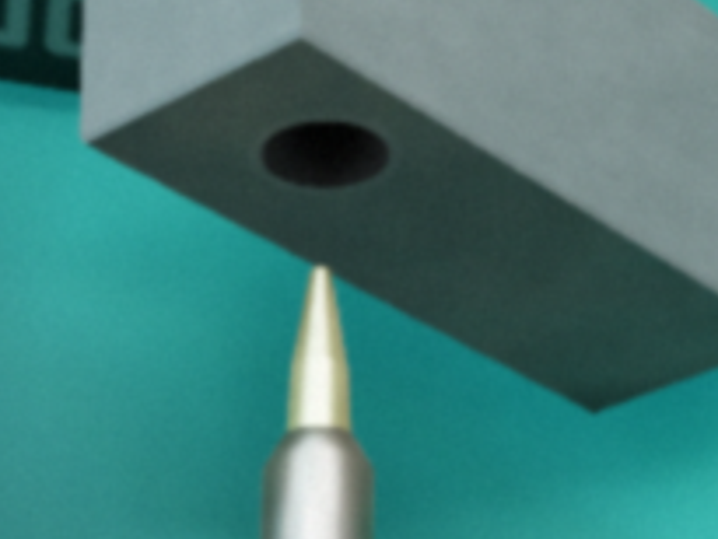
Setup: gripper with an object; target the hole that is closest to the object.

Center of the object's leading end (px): [320, 266]
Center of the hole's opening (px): [325, 155]
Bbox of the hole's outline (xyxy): [260, 121, 390, 187]
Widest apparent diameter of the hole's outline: 130 px
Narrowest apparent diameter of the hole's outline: 66 px
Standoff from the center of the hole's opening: 6 mm
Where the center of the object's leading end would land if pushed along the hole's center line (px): [319, 190]
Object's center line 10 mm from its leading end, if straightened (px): [322, 392]
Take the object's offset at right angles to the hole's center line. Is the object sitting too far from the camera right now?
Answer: Yes
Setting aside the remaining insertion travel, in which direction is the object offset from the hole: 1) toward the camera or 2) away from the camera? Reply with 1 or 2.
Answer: 2
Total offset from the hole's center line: 5 mm
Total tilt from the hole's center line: 1°
